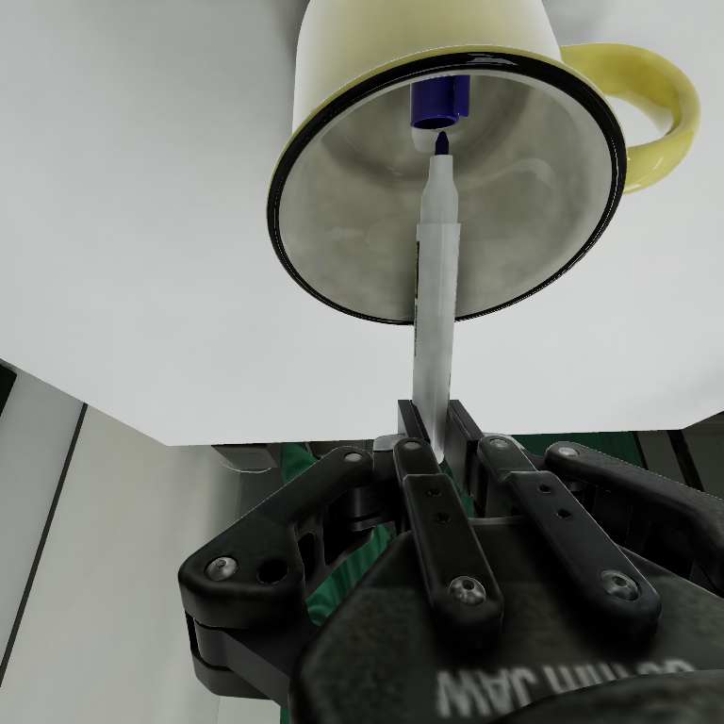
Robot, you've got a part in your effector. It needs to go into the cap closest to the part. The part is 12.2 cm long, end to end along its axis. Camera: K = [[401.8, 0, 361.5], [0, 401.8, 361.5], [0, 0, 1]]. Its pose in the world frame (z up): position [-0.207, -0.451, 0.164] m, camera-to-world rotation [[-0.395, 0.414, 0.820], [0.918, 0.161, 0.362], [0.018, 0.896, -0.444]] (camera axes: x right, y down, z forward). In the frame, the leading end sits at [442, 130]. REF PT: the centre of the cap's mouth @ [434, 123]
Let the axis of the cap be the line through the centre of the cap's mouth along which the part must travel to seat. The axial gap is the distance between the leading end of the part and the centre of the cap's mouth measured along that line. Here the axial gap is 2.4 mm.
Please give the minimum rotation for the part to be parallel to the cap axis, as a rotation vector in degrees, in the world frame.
[0, -2, 0]
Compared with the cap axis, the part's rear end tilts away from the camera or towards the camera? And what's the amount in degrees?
1° away
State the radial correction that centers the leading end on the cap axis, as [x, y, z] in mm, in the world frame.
[1.6, -2.2, -0.5]
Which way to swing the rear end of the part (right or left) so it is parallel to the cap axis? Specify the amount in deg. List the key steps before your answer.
Leading end at [442, 130]
50 mm back along its center line: [435, 286]
If it were straight, that would be at [437, 286]
The difference has a component of 2.1 px left
At about 2.8 px/mm, that's 2.1 / 2.8 = 0.8 mm
Its rear end leans asin(0.8 / 50) = 1° that way, so its leading end points right
=> 1° right
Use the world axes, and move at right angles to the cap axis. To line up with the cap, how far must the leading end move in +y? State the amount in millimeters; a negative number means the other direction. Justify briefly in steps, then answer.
Move right ≈ -2.8 mm, along [-0.52, 0.85, 0.12]
Move away from the camera ≈ 0.2 mm, along [0.58, 0.45, -0.68]
y: -2.8 × 0.85 + 0.2 × 0.45 = -2.3 mm
=> -2.3
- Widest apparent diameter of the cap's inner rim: 41 px
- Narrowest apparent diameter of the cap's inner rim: 11 px
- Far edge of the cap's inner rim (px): [434, 128]
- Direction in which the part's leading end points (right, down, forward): [-0.01, -0.95, -0.32]
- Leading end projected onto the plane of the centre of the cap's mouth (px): [442, 122]
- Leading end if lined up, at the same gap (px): [434, 131]
